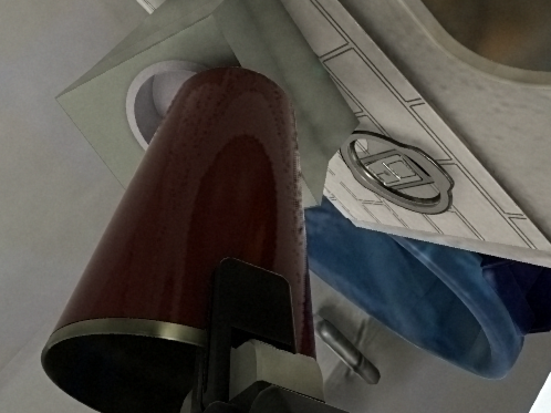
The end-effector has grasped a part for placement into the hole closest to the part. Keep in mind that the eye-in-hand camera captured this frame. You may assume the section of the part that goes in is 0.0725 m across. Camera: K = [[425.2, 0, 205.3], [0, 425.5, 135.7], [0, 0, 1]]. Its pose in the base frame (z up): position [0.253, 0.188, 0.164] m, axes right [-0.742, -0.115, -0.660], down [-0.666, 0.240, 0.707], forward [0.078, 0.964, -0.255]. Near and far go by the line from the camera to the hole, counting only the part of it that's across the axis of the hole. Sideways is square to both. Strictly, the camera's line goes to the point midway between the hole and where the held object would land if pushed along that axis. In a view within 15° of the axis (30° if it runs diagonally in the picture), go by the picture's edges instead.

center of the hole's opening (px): (187, 124)
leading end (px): (232, 118)
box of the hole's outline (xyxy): [134, 70, 245, 171]
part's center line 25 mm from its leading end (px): (226, 148)
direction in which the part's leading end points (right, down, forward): [0.17, -0.65, 0.74]
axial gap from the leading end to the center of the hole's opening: 7.7 mm
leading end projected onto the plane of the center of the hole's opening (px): (236, 111)
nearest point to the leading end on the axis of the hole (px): (183, 131)
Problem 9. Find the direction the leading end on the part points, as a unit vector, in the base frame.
[0.36, 0.54, -0.76]
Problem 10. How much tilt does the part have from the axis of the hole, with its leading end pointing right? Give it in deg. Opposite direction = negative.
-11
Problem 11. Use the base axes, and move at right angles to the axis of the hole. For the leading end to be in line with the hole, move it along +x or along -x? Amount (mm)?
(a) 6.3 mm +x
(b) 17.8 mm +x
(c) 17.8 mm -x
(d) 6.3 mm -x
b
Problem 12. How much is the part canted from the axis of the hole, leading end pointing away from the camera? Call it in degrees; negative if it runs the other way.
-1
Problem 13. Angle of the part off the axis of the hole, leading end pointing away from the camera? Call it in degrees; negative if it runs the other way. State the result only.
-1
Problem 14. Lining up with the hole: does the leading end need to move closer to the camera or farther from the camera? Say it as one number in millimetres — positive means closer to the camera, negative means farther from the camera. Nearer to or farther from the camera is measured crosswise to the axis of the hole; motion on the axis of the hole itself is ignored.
-27.5
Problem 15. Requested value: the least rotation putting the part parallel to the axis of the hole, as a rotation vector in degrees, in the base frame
[0, 9, 6]
